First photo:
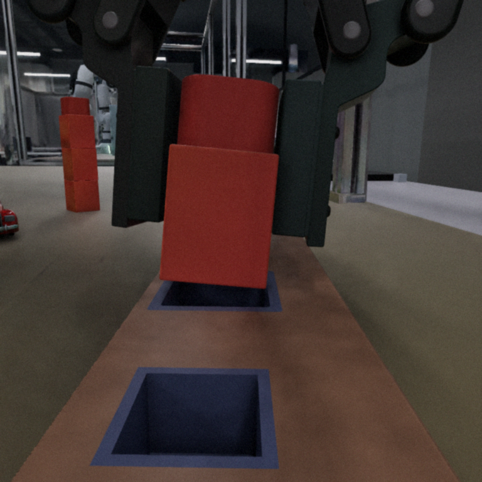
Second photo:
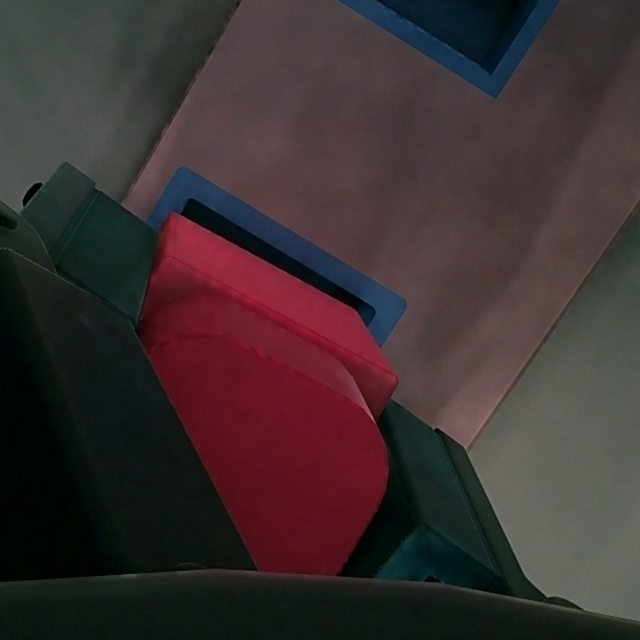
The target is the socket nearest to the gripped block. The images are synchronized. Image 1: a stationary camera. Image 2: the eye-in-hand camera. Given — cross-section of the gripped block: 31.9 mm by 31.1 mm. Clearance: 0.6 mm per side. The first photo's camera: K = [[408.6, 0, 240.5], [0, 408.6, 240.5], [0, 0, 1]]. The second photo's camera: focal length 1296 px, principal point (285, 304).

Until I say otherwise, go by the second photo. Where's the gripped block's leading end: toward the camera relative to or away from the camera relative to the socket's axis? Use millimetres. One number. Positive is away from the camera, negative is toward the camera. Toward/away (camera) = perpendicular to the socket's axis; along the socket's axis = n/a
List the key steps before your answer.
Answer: The second photo: leading end at (212, 356), socket at (226, 345)
The first photo: leading end at (214, 274), socket at (218, 287)
Let g be the gap along the axis, d the offset away from the second photo's camera, and s the offset to the right in the second photo
s ≈ -1.4 mm
In the second photo it looks 2.2 mm out along the axis: 0.3 g + 0.95 d + 0.01 s = 2.2
In the first photo it looks 4.4 mm out along the axis: 0.94 g - 0.33 d + 0.04 s = 4.4
Solving: g = 5.0 mm, d = 0.8 mm
Final answer: +0.8
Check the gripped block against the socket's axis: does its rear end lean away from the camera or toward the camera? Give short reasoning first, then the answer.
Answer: Leading end at (212, 356)
50 mm back along its center line: (222, 467)
If it were straight, that would be at (161, 494)
The difference has a component of 43.8 px toward the camera
At about 8.65 px/mm, that's 43.8 / 8.65 = 5.1 mm
Its rear end leans asin(5.1 / 50) = 6° that way, so its leading end points away from the camera
Final answer: toward
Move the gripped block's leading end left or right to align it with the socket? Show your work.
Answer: Leading end at (212, 356), socket at (226, 345)
Gap along the axis ≈ 5.0 mm
Pushed straight in, it lands at (216, 346)
Its miss has a component of 9.3 px left
Scale that way ≈ 6.75 px/mm
Offset = 9.3 / 6.75 = 1.4 mm
Final answer: right
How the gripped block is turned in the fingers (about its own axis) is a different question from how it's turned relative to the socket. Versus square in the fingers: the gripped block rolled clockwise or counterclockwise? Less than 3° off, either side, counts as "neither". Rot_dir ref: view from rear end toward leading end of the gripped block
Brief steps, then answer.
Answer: Across its leading end, its midline runs from (116, 306) to (306, 405)
Square in the fingers, that would run from (124, 294) to (298, 417)
So it's rolled about 7° counterclockwise
Final answer: counterclockwise
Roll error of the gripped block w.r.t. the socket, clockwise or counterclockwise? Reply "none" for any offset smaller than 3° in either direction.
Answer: none
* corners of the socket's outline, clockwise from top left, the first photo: (178, 272), (265, 273), (270, 307), (160, 305)
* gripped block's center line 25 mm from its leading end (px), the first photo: (221, 197)
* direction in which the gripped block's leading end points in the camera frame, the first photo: [-0.09, 0.99, 0.10]
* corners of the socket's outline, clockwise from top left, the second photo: (188, 195), (378, 310), (263, 487), (79, 380)
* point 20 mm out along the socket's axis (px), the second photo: (211, 388)
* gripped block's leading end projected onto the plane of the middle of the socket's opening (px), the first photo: (214, 288)
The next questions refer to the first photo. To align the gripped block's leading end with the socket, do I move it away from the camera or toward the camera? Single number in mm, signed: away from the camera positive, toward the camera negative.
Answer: +0.9
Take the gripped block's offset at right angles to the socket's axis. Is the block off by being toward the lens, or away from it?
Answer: Toward the lens, 0.9 mm.
